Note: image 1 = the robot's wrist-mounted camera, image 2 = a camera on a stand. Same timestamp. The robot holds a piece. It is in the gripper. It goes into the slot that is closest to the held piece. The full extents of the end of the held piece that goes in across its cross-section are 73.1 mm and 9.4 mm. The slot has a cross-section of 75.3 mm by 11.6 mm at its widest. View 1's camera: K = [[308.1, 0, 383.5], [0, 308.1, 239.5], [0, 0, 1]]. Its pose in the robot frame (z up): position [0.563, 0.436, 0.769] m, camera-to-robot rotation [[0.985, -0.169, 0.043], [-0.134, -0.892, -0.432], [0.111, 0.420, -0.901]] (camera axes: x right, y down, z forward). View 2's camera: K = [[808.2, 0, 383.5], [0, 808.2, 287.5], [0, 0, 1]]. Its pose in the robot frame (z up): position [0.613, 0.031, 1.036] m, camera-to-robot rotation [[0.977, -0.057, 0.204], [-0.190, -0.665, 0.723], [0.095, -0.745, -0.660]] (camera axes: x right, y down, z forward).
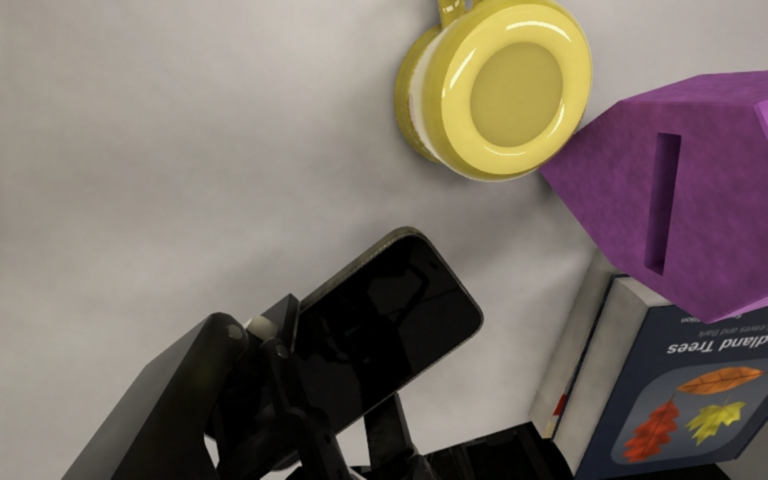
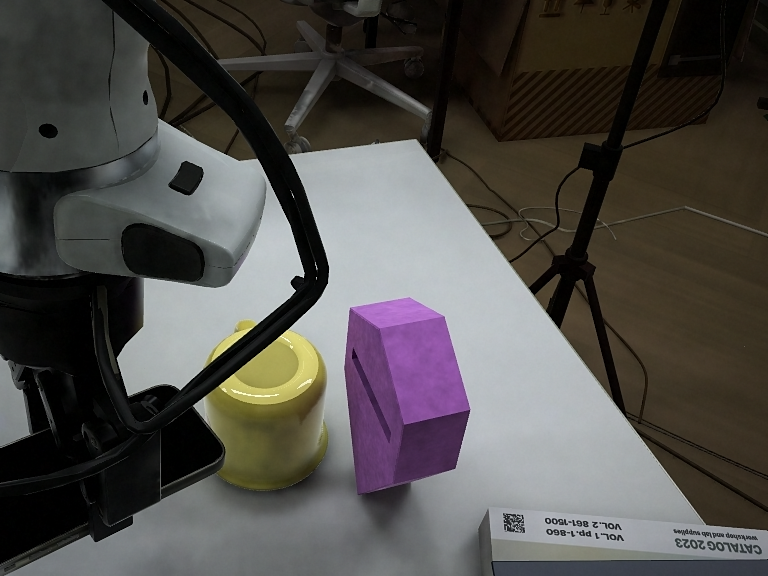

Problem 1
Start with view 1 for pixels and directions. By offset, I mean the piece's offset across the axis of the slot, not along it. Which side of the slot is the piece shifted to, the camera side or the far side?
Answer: The camera side, 4.9 mm.
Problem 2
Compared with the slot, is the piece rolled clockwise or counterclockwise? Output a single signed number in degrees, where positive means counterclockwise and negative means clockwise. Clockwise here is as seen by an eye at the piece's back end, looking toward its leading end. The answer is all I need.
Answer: 2.0
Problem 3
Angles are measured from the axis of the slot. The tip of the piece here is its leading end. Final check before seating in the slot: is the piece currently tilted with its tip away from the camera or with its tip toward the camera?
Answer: It is tilted with its tip 7.0° toward the camera.
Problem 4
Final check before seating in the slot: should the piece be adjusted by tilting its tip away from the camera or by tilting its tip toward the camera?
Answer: It should be adjusted by tilting its tip 7.0° away from the camera.
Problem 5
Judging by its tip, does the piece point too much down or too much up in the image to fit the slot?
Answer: up
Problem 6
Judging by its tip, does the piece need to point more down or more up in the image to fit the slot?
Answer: down
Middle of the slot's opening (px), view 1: (660, 209)
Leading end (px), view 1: (453, 273)
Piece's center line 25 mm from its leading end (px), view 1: (413, 303)
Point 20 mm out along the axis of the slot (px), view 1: (621, 221)
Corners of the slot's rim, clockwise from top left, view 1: (657, 132), (681, 135), (662, 276), (643, 265)
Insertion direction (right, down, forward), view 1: [0.95, -0.30, -0.02]
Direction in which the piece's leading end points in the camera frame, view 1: [0.79, -0.61, -0.08]
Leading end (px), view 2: (201, 420)
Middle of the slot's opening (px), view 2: (370, 393)
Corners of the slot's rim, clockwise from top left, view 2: (352, 346), (391, 432), (389, 444), (351, 358)
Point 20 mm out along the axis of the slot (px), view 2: (340, 399)
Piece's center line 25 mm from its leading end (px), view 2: (163, 437)
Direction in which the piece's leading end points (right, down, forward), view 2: [0.76, -0.29, 0.58]
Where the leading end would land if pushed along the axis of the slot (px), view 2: (369, 385)
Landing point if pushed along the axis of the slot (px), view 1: (667, 206)
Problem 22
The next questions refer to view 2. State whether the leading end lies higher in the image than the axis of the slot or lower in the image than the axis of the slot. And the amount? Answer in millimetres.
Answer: 4.9 mm higher
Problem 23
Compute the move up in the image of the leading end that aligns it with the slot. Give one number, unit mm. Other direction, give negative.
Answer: -4.9
